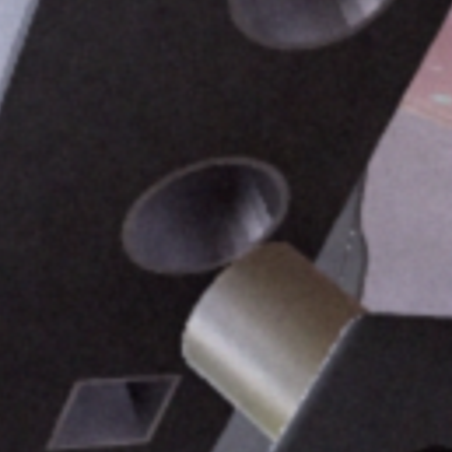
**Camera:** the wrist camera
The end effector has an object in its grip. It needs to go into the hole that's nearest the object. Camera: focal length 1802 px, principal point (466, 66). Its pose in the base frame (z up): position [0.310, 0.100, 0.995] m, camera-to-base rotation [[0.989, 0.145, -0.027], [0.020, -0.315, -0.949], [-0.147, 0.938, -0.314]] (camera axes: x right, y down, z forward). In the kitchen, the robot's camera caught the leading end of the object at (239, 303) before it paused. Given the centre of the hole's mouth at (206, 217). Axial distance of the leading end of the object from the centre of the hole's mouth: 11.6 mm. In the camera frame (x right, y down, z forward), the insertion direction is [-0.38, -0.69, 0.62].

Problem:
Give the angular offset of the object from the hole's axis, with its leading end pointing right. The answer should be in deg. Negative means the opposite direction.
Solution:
-24.2
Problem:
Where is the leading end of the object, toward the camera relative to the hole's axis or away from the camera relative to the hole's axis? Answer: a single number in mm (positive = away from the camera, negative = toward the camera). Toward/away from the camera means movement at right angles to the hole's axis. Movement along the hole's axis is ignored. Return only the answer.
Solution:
-2
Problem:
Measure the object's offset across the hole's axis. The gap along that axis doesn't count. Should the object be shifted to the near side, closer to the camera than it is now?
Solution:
No
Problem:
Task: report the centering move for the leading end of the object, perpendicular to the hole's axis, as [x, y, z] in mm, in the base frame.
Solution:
[0.5, -2.0, 0.6]
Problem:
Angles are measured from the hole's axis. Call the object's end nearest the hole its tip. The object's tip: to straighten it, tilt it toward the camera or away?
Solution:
Away, by 6.1°.
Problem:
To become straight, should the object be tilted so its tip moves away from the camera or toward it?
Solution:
It should be tilted so its tip moves away from the camera.
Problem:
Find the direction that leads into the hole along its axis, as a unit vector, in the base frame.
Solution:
[-0.49, -0.38, -0.78]
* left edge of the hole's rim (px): (133, 246)
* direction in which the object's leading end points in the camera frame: [-0.73, -0.53, 0.42]
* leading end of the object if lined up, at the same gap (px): (245, 315)
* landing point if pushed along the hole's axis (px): (200, 204)
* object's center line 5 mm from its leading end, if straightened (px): (257, 348)
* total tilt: 24.9°
